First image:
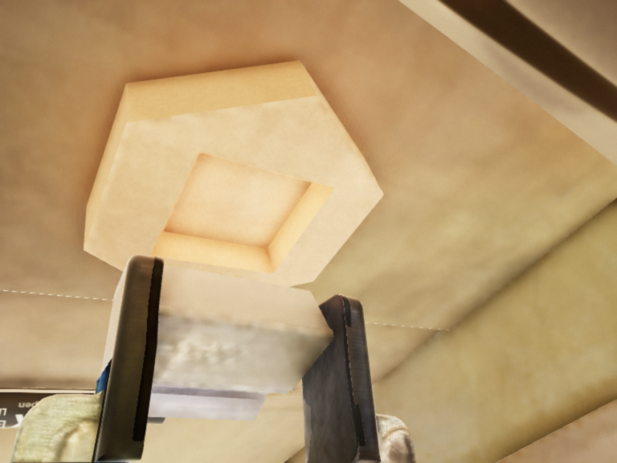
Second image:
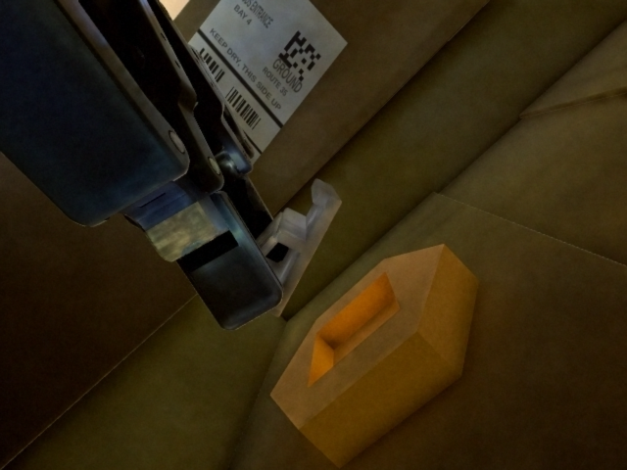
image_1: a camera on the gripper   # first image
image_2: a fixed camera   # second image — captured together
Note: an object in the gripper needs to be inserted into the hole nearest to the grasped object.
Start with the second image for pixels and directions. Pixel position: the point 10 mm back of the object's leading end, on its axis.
(284, 231)
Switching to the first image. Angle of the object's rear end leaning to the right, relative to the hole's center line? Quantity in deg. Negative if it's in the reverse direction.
3
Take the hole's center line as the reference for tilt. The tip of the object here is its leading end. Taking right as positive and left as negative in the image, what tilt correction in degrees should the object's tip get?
3°
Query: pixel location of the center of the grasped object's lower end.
(211, 340)
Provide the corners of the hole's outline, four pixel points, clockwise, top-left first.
(199, 150), (335, 187), (273, 273), (149, 256)
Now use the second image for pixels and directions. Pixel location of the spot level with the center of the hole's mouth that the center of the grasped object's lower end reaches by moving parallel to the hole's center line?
(376, 312)
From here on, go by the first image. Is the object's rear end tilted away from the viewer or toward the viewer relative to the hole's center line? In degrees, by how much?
toward, 18°
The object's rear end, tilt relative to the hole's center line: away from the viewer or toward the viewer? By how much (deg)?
toward, 18°
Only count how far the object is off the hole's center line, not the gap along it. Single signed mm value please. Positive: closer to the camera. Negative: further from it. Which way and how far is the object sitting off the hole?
-6.2
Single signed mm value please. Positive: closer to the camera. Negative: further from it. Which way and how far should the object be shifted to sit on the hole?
6.2
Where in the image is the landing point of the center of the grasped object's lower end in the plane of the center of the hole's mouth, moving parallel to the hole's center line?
(198, 243)
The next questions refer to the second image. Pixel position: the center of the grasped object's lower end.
(309, 244)
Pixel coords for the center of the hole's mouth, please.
(351, 323)
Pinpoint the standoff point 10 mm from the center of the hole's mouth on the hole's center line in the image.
(333, 305)
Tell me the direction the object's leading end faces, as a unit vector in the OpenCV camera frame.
[0.88, 0.45, 0.12]
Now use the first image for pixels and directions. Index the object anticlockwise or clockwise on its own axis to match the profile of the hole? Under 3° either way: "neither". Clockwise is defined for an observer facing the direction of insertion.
neither
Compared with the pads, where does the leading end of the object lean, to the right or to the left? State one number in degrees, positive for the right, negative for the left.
1
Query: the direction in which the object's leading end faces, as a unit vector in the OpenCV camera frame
[-0.30, -0.47, 0.83]
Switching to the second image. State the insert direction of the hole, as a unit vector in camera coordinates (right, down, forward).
[0.70, 0.71, 0.08]
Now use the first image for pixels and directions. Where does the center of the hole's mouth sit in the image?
(242, 222)
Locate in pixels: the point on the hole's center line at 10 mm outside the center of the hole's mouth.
(247, 246)
